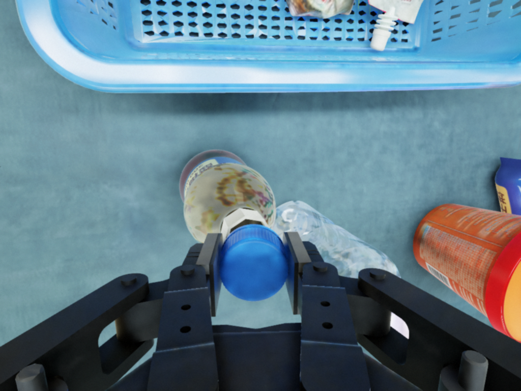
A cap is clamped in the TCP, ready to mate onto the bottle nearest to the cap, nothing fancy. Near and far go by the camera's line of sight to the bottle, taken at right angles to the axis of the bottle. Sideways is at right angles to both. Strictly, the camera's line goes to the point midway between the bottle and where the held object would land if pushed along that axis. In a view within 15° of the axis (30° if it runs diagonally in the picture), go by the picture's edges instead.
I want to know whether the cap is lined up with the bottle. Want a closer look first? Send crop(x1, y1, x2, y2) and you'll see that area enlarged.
crop(190, 200, 310, 320)
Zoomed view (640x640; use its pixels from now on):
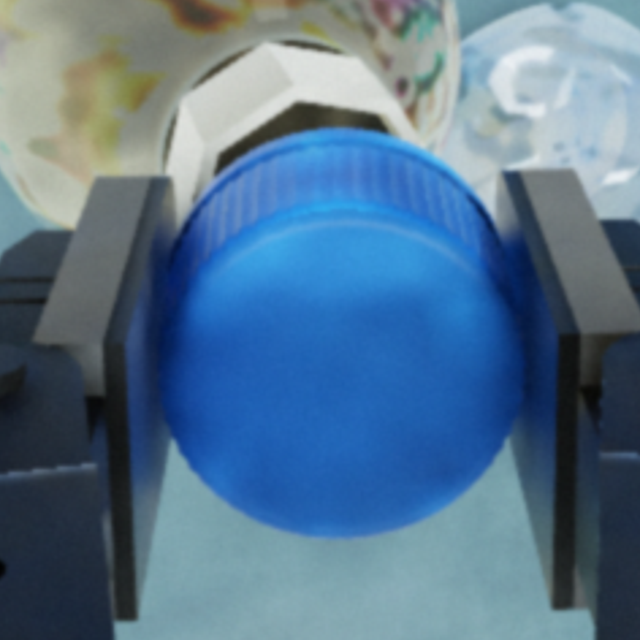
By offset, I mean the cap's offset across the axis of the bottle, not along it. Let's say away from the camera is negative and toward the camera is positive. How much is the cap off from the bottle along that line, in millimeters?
-4.8 mm
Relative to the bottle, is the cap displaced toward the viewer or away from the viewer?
Away from the viewer
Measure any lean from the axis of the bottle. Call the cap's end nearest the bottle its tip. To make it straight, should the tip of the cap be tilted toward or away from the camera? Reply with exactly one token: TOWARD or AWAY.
TOWARD
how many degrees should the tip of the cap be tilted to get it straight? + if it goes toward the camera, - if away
+5°
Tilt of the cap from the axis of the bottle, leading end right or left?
Right
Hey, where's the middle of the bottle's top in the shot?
(316, 213)
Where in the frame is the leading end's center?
(337, 289)
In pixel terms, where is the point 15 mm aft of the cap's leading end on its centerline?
(342, 364)
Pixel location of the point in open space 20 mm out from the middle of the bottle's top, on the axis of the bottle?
(369, 301)
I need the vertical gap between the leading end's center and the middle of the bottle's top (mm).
5.6 mm
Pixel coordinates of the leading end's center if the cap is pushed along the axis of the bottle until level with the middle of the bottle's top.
(323, 265)
